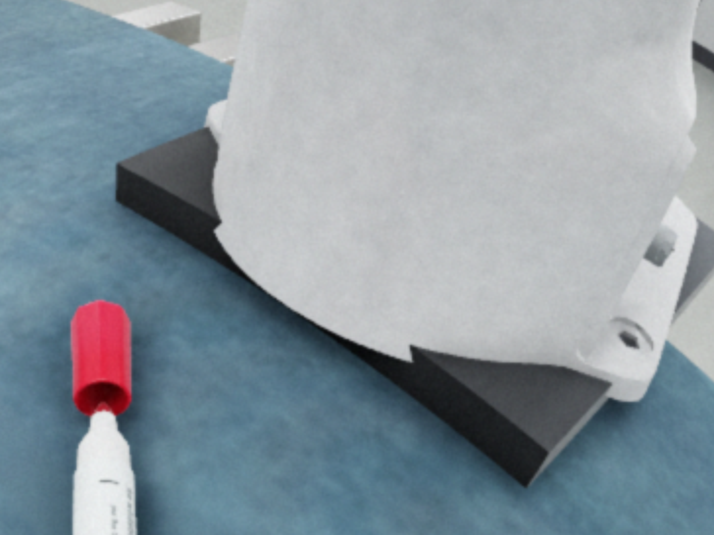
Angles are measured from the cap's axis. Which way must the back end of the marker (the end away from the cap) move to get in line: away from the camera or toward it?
Away from the camera

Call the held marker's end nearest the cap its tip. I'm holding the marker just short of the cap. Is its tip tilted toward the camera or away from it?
Away from the camera.
